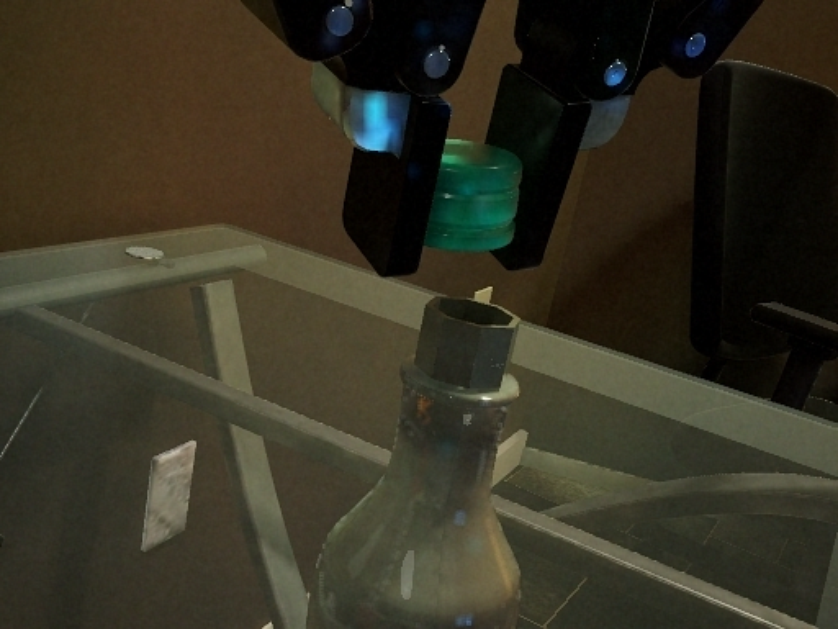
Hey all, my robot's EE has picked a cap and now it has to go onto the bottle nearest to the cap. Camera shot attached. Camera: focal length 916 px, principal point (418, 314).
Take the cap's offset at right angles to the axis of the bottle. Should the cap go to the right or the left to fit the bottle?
It should go to the right.

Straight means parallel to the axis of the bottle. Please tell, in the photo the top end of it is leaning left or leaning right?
left

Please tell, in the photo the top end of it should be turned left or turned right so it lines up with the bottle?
right

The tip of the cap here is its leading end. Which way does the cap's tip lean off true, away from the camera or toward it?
Away
